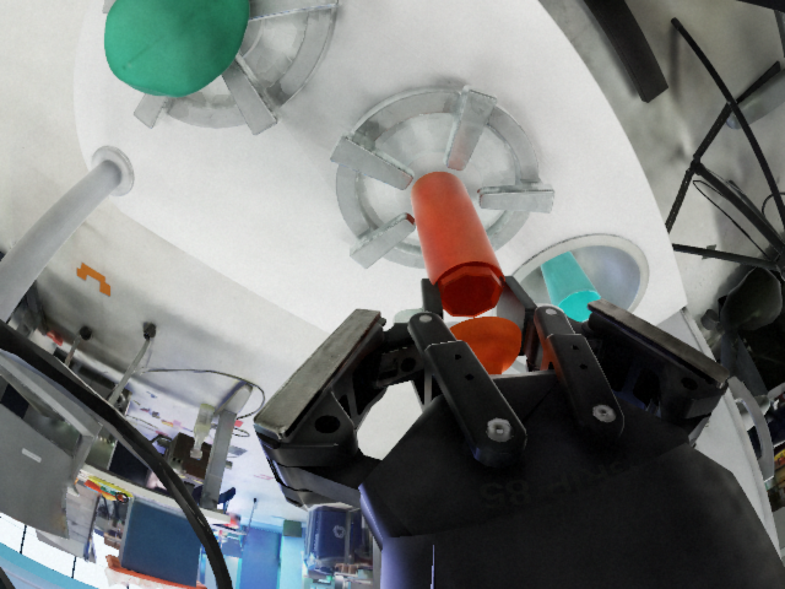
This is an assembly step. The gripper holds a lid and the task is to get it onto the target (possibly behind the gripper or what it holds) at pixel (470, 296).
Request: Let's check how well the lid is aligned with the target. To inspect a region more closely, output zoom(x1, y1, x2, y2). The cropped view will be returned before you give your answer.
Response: zoom(400, 220, 570, 390)
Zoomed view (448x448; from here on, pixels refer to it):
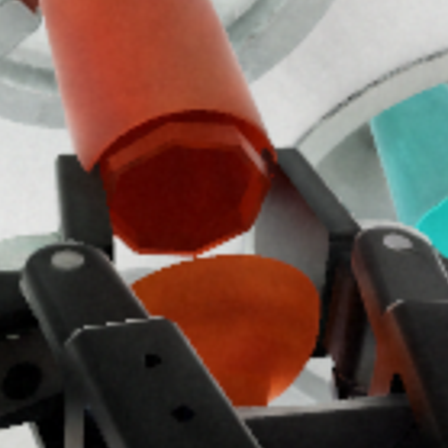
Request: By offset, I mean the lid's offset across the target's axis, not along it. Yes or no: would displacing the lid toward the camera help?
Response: Yes
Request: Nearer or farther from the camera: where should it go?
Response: nearer
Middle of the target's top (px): [185, 202]
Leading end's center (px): [208, 323]
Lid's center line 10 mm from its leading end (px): [217, 377]
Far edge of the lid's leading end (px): [218, 380]
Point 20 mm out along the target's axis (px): [203, 296]
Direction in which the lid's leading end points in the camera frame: [0.01, -0.73, 0.68]
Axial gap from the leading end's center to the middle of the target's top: 22 mm
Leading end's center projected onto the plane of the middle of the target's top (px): [187, 217]
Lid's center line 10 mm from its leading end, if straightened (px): [218, 377]
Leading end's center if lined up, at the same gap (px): [206, 308]
